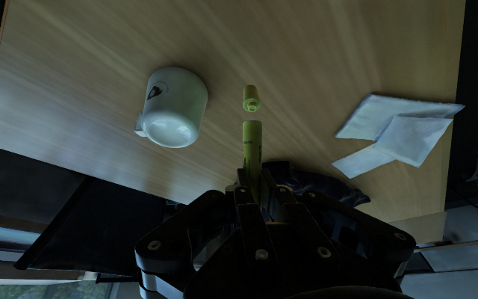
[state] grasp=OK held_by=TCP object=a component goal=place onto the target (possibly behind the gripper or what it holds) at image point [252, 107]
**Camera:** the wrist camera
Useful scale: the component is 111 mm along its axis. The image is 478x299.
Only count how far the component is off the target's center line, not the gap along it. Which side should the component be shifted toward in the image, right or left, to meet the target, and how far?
Right, 2.0 mm

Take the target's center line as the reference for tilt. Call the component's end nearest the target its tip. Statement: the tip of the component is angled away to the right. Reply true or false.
true

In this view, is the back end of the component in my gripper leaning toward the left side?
Yes

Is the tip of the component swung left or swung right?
It's swung right.

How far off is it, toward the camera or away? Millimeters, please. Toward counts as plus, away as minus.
+3.2 mm

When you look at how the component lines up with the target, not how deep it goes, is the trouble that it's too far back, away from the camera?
No

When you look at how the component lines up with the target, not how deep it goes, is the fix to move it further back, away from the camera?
Yes

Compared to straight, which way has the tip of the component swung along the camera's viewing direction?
Toward the camera

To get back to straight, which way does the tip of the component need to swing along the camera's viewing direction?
Away from the camera
